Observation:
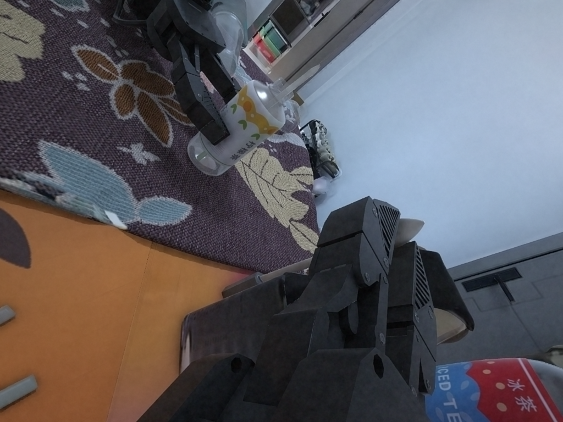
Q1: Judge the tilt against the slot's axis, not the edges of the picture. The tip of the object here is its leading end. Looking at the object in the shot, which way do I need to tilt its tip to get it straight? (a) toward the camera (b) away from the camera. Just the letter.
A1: a
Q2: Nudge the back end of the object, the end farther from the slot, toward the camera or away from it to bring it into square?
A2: Away from it
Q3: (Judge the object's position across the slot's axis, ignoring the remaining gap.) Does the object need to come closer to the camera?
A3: No.
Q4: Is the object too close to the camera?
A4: Yes.
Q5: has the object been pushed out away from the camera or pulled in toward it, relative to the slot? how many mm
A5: pulled in toward the camera, 5.2 mm
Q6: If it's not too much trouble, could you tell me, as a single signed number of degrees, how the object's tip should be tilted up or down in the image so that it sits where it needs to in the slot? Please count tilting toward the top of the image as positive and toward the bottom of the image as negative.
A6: -3°
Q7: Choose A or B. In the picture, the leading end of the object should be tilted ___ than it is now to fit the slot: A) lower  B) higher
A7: A
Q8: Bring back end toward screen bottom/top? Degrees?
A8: Toward screen top, 3°
